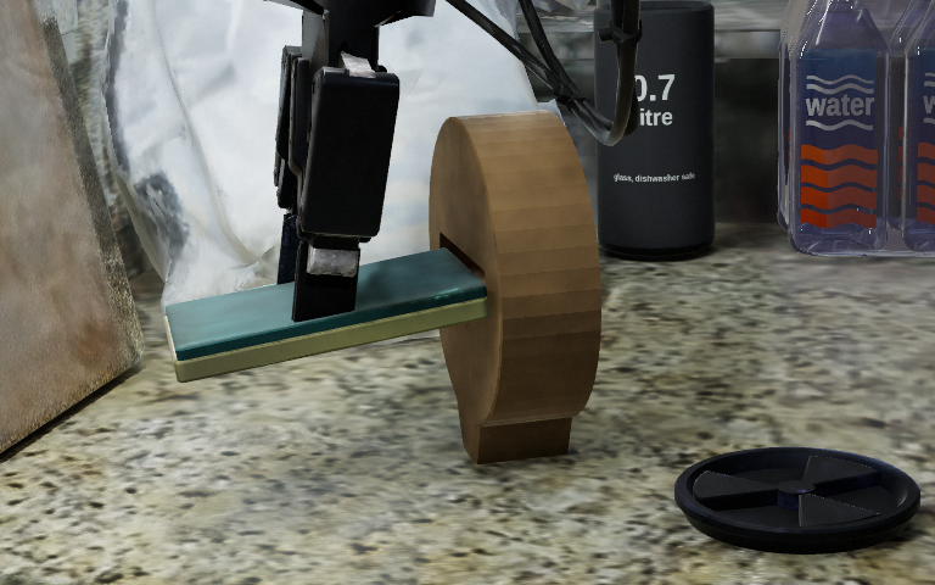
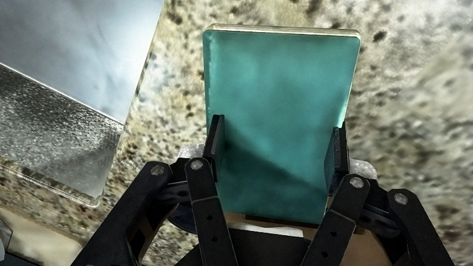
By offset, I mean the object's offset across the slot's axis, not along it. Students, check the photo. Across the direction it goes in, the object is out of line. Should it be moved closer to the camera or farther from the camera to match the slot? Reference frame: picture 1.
Farther
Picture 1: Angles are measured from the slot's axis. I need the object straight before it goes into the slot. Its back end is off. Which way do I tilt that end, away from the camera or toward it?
Toward the camera.
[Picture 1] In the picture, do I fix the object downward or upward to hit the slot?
Fix it upward in the picture.
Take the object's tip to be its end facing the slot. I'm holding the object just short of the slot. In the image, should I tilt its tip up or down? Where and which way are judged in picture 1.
Down
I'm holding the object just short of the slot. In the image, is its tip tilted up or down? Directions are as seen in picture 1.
Up
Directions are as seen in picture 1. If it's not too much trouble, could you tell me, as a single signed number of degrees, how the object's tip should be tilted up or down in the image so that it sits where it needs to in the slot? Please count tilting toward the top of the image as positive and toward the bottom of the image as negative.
-7°
